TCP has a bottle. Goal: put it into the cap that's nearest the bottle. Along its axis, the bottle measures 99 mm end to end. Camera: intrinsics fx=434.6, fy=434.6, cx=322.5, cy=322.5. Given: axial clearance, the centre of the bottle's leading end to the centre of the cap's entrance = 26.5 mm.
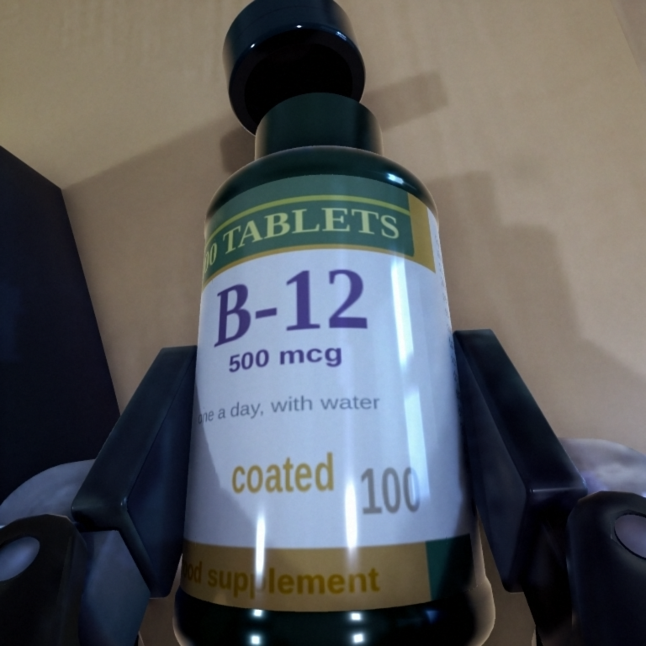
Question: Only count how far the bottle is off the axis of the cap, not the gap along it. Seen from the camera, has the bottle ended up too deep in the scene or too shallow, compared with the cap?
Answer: Too shallow
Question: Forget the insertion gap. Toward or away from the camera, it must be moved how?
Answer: Away from the camera
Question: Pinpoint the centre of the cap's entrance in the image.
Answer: [299, 95]
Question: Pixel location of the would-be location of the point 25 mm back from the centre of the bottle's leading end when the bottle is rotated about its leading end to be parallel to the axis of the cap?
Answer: [341, 232]
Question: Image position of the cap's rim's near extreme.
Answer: [286, 45]
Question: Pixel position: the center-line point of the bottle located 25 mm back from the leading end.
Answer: [321, 234]
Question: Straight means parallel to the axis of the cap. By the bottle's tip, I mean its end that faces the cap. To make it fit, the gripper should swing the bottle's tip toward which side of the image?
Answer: Left
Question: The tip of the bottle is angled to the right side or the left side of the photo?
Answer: It is angled to the right side.
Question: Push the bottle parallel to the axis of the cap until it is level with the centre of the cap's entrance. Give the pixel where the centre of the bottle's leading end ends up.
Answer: [298, 67]
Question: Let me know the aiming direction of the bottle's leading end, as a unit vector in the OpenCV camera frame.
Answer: [-0.03, -0.94, 0.34]
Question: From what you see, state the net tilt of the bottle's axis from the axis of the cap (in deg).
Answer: 10
